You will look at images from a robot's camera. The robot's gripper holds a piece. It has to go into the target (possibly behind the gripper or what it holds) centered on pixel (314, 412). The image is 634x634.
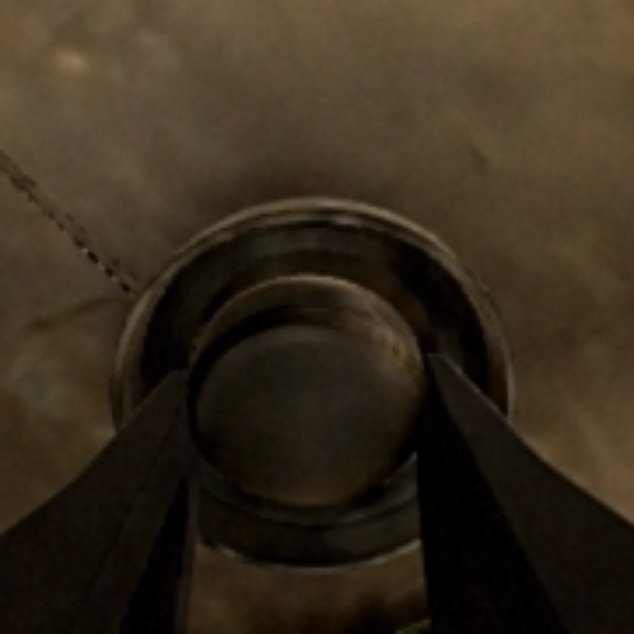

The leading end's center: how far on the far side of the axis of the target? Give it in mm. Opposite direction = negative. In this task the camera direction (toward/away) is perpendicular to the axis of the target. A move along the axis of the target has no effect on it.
-9.3
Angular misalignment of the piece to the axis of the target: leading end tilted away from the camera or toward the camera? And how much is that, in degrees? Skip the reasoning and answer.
Toward, 9°
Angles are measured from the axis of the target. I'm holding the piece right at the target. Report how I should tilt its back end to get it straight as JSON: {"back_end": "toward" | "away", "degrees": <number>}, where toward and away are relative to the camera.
{"back_end": "toward", "degrees": 9}
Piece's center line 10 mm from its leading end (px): [307, 418]
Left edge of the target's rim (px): [121, 407]
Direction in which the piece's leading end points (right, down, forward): [0.00, -0.37, 0.93]
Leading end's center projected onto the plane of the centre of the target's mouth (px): [307, 355]
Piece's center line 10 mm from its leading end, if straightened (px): [306, 408]
